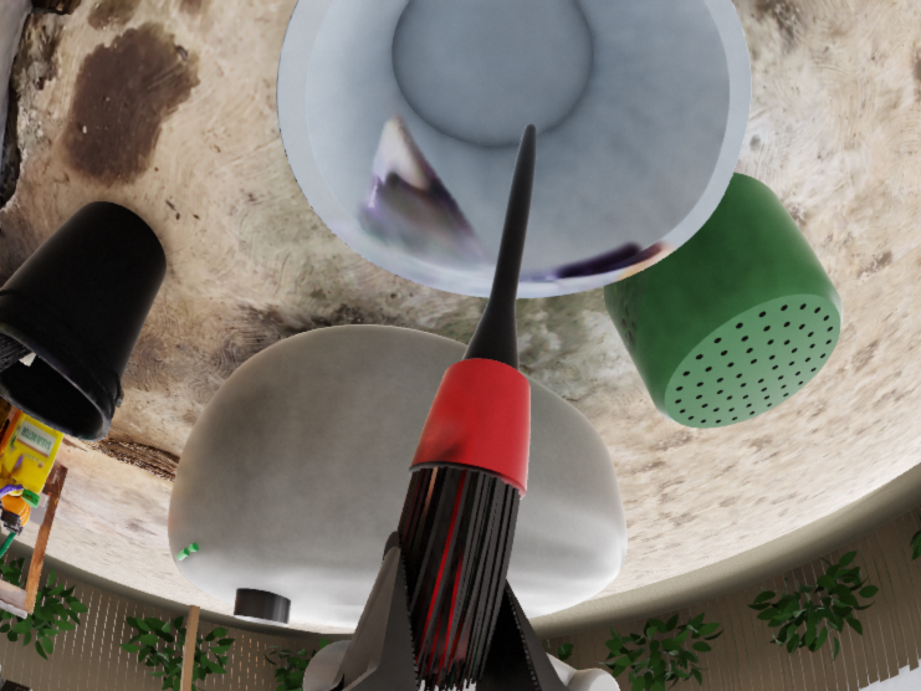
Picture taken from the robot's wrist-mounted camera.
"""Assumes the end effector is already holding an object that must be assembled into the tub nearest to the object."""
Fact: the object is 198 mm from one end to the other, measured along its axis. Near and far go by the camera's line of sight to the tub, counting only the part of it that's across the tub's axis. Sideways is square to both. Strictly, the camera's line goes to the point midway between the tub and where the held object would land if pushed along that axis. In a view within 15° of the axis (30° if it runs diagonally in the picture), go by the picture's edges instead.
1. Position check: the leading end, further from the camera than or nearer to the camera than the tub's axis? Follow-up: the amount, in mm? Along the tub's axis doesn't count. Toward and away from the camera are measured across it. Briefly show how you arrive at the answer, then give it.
Leading end at (531, 126), tub at (530, 120)
Gap along the axis ≈ 9.7 mm
Pushed straight in, it lands at (527, 119)
Its miss has a component of 2.3 px nearer to the camera
Scale that way ≈ 2.01 px/mm
Offset = 2.3 / 2.01 = 1.1 mm
=> Nearer, 1.1 mm
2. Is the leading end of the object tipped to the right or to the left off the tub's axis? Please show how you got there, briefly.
Leading end at (531, 126)
50 mm back along its center line: (521, 187)
If it were straight, that would be at (557, 177)
The difference has a component of 36.4 px to the left
At about 2.84 px/mm, that's 36.4 / 2.84 = 12.8 mm
Its tail end leans asin(12.8 / 50) = 15° that way, so its leading end points to the right
=> Right
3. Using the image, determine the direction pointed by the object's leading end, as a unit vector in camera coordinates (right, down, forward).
[0.21, -0.81, 0.54]
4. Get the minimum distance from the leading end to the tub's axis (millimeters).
1.6 mm
